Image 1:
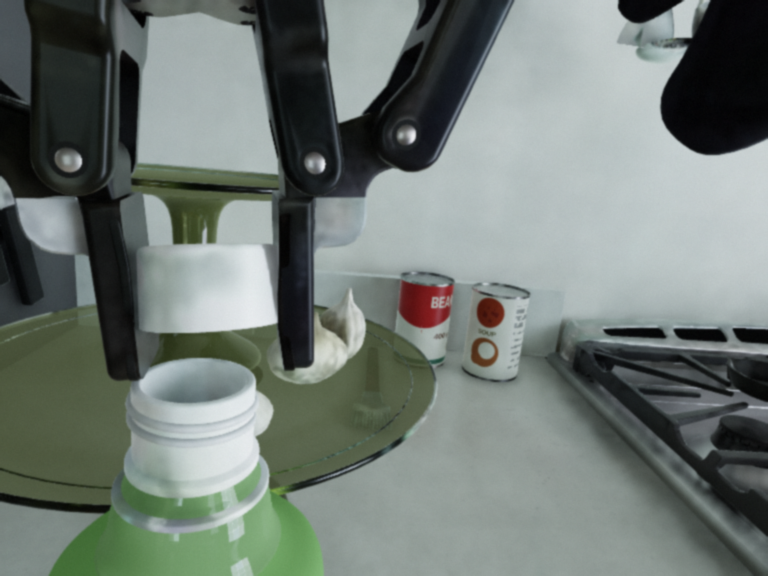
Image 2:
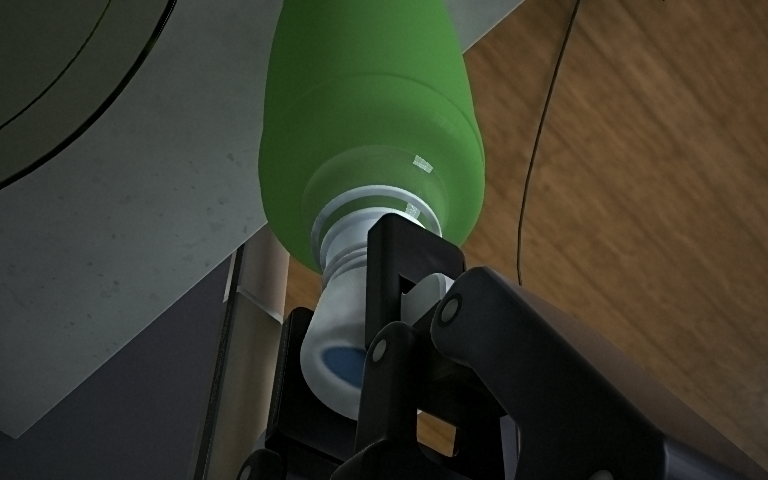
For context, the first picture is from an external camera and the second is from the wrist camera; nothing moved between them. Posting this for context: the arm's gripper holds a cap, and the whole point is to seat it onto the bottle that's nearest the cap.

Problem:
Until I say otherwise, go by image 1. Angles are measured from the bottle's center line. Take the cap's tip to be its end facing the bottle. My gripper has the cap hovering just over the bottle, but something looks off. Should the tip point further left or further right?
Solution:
Further left.

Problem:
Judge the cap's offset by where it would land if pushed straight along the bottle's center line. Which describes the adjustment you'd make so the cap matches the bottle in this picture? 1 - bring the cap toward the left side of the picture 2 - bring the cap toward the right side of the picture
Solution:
1

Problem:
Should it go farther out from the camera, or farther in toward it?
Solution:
Farther in toward the camera, 1.9 mm.

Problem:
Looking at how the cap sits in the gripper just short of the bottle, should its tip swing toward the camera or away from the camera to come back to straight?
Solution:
Its tip should swing 12° away from the camera.
